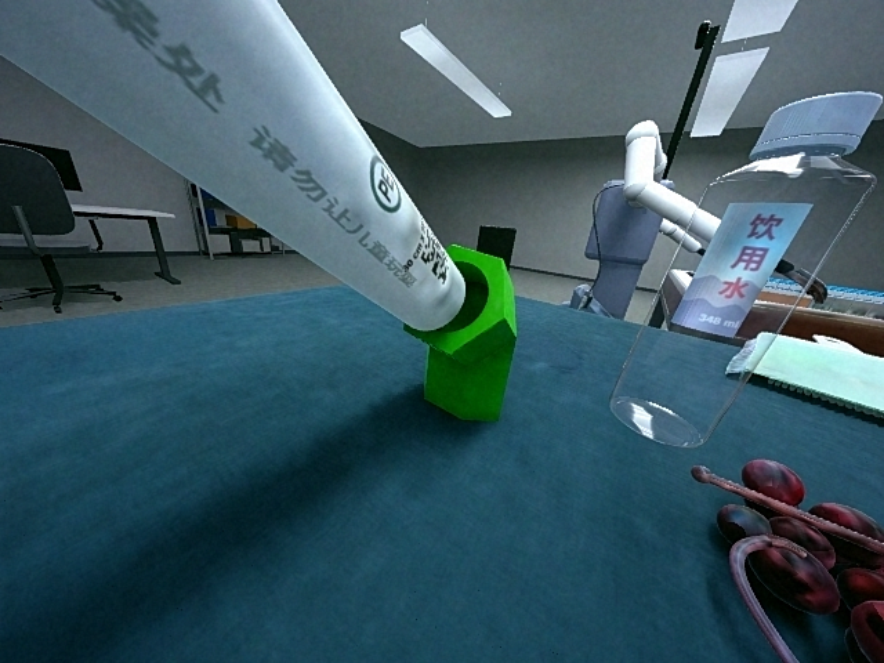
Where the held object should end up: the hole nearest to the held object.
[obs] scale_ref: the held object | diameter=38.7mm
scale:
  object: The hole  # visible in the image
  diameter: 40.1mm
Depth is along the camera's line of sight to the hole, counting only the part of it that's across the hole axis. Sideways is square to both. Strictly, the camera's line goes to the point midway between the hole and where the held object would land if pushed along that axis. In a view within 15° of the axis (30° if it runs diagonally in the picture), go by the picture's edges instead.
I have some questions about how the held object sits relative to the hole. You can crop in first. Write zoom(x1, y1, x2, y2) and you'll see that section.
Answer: zoom(110, 0, 600, 490)
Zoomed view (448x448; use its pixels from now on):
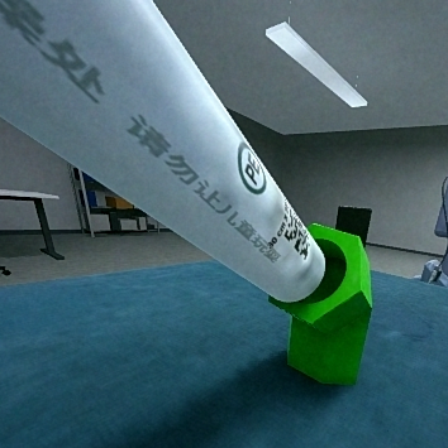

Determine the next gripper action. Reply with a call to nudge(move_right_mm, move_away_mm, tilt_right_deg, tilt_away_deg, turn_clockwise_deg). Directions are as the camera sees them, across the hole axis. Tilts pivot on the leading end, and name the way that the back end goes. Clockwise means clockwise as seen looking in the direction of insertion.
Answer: nudge(7.7, -7.5, -1, -1, 0)
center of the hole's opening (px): (311, 270)
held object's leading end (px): (294, 271)
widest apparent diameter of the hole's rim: 71 px
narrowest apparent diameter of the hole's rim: 59 px
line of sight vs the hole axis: 33°
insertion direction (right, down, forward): [0.39, 0.30, 0.87]
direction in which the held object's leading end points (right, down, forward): [0.39, 0.31, 0.86]
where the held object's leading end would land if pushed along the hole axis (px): (294, 271)
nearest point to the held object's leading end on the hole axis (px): (311, 269)
